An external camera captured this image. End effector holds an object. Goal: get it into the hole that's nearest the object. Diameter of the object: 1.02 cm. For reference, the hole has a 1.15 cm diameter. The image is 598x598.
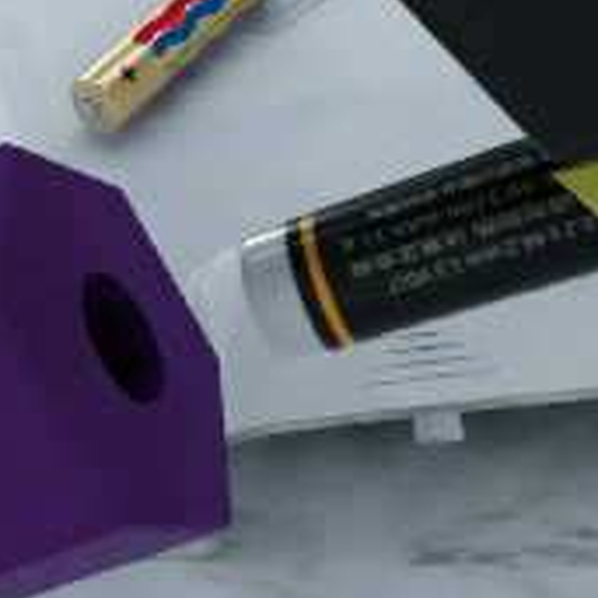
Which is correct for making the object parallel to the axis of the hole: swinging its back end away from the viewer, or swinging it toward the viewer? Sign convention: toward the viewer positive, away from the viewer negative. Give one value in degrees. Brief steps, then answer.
If it were straight, the object would be seen about 72° from end-on
It's seen about 77° from end-on
Its back end leans 77 - 72 = 5° away from the viewer, so its leading end points toward the viewer
So: 5
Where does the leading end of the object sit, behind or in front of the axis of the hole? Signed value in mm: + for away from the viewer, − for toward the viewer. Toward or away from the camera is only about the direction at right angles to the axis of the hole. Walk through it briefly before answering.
Leading end at [259, 303], hole at [124, 337]
Gap along the axis ≈ 10.8 mm
Pushed straight in, it lands at [136, 357]
Its miss has a component of 2.7 px away from the viewer
Scale that way ≈ 5.21 px/mm
Offset = 2.7 / 5.21 = 0.5 mm
So: 0.5
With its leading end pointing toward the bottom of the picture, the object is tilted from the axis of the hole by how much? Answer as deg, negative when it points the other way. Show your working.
Leading end at [259, 303]
20 mm back along its center line: [545, 209]
If it were straight, that would be at [531, 182]
The difference has a component of 31.2 px toward the bottom of the picture
At about 15.08 px/mm, that's 31.2 / 15.08 = 2.1 mm
Its back end leans asin(2.1 / 20) = 6° that way, so its leading end points toward the top of the picture
So: -6
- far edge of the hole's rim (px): [150, 326]
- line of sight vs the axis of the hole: 66°
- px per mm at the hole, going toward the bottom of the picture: 12.8
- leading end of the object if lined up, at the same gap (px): [247, 281]
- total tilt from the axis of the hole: 8°
